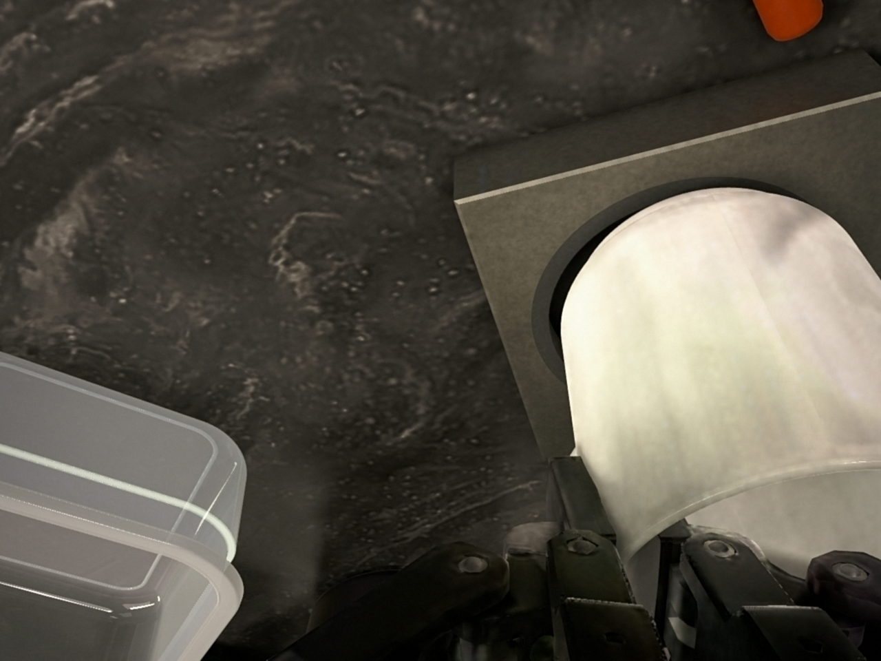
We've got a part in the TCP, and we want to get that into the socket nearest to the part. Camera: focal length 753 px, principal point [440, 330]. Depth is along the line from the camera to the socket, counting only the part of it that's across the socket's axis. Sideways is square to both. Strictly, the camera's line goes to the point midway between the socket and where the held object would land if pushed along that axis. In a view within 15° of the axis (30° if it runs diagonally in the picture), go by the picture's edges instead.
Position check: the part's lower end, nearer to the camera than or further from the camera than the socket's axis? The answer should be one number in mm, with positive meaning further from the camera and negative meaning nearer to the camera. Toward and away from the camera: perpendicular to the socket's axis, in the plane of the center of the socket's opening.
-8.2
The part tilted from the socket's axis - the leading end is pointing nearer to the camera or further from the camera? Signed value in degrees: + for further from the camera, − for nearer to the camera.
0
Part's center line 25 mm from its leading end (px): [720, 353]
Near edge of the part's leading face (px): [664, 196]
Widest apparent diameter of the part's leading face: 258 px
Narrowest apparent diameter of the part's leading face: 182 px
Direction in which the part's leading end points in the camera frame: [0.02, -0.67, 0.74]
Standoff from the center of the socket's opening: 3.0 mm
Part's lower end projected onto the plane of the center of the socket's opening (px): [694, 284]
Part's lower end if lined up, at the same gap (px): [686, 317]
